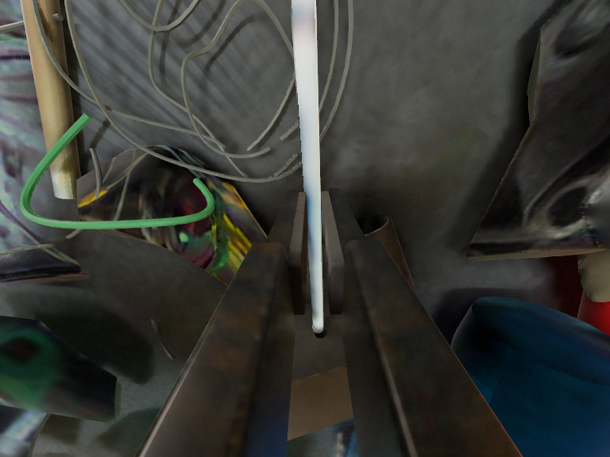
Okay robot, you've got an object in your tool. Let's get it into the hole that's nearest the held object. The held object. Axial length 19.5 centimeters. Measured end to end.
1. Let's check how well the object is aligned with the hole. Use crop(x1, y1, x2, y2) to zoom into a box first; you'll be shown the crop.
crop(270, 270, 370, 370)
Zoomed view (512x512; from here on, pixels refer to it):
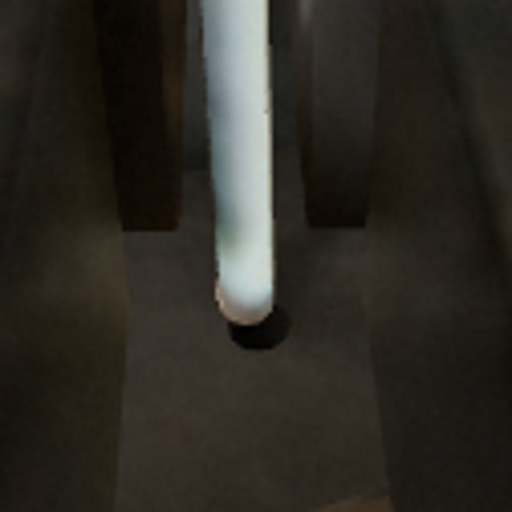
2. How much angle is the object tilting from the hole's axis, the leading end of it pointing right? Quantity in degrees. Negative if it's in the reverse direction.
-4
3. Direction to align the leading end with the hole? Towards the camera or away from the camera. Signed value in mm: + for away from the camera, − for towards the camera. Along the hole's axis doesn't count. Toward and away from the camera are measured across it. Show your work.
Leading end at (246, 301), hole at (259, 325)
Gap along the axis ≈ 1.7 mm
Pushed straight in, it lands at (247, 310)
Its miss has a component of 16.6 px away from the camera
Scale that way ≈ 5.64 px/mm
Offset = 16.6 / 5.64 = 2.9 mm
Final answer: -2.9
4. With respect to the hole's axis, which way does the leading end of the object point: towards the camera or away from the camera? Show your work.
If it were straight, the object would be seen about 46° from end-on
It's seen about 33° from end-on
Its back end leans 46 - 33 = 13° towards the camera, so its leading end points away from the camera
Final answer: Away
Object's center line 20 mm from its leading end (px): (241, 207)
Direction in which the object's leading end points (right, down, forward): [0.06, 0.86, 0.50]
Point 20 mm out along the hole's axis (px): (242, 205)
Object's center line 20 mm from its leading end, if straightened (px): (228, 182)
